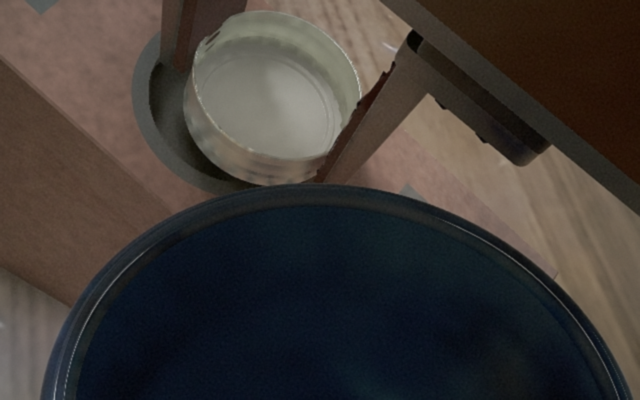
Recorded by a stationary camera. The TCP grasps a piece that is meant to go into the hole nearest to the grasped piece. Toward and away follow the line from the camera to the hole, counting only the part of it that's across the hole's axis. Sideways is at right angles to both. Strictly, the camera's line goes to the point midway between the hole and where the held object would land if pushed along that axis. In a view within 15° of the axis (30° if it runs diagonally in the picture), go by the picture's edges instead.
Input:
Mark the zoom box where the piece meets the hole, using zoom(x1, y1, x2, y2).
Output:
zoom(60, 0, 440, 380)
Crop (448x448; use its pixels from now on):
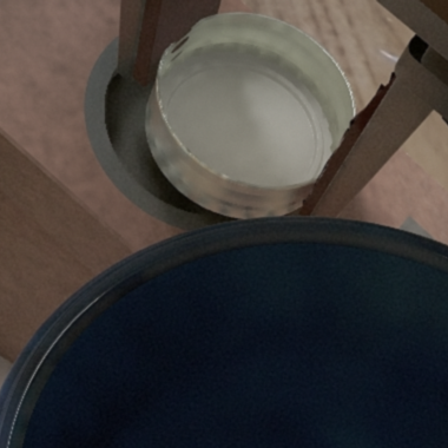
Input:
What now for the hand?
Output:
Tilt the piece's back end 6.5 degrees to the right and 2.2 degrees nearer to the camera, pivoting on its leading end. Shift the piece 7.2 mm to the left. Then slide it straight in.
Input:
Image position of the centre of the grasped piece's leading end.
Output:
(240, 134)
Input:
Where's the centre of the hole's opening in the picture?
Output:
(203, 121)
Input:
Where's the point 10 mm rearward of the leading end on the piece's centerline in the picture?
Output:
(253, 107)
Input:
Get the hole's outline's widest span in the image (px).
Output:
203
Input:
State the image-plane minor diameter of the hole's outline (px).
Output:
170
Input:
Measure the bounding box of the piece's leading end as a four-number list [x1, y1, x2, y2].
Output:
[144, 53, 331, 221]
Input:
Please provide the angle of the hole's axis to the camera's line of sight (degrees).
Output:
31.8
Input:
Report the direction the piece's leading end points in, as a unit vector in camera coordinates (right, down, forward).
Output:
[-0.31, 0.44, 0.84]
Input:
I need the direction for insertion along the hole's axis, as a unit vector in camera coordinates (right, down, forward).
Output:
[-0.38, 0.34, 0.86]
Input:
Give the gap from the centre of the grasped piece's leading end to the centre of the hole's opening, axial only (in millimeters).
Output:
3.6
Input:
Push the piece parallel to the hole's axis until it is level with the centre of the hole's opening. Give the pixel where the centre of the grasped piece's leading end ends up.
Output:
(234, 142)
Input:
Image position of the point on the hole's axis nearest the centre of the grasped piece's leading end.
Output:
(209, 113)
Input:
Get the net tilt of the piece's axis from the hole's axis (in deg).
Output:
6.9
